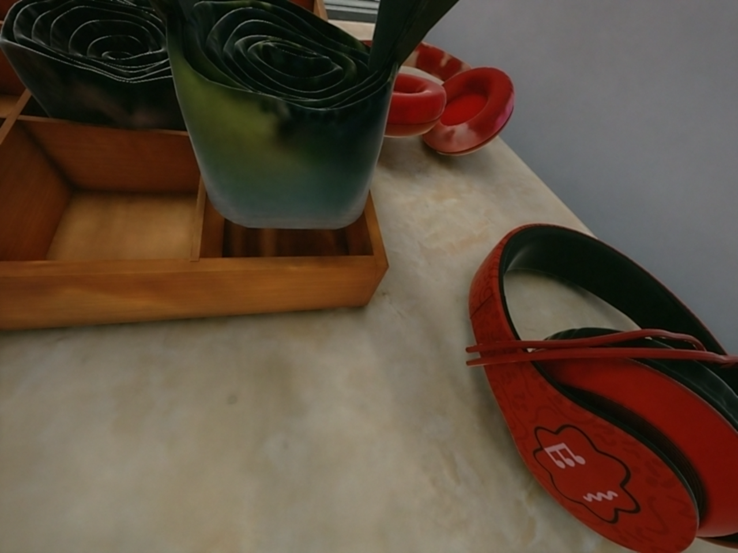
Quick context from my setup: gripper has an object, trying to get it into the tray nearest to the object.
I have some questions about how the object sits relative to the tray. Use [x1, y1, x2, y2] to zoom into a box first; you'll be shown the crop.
[130, 0, 480, 350]
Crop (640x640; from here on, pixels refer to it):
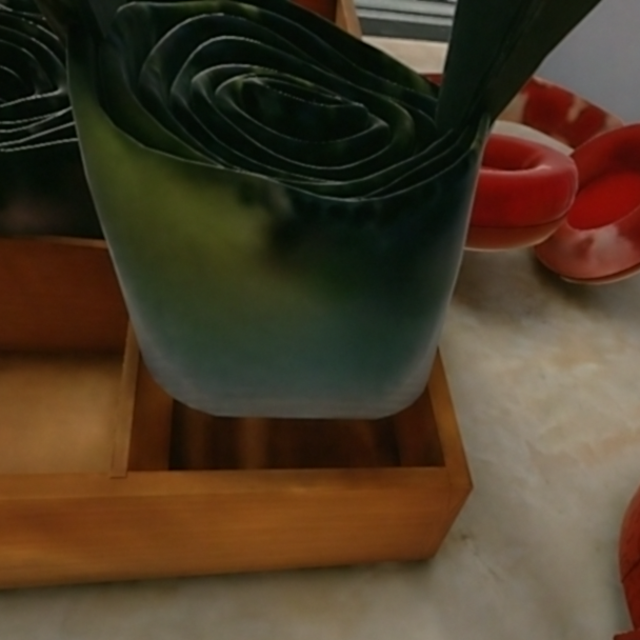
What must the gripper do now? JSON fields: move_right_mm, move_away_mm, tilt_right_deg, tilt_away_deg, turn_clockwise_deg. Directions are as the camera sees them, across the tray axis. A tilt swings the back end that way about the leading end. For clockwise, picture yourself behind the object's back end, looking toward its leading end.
{"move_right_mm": -0.6, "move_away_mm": -11.3, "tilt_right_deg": 0, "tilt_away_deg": 0, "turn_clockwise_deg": 0}
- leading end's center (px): (294, 316)
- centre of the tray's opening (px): (291, 354)
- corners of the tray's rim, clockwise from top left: (149, 251), (403, 276), (447, 467), (125, 472)
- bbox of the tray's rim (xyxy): [125, 251, 447, 472]
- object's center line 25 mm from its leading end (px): (297, 240)
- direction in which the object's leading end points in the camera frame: [-0.25, 0.50, 0.83]
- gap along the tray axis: 4.4 mm
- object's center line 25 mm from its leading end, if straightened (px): (296, 240)
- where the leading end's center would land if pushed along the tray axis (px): (294, 328)
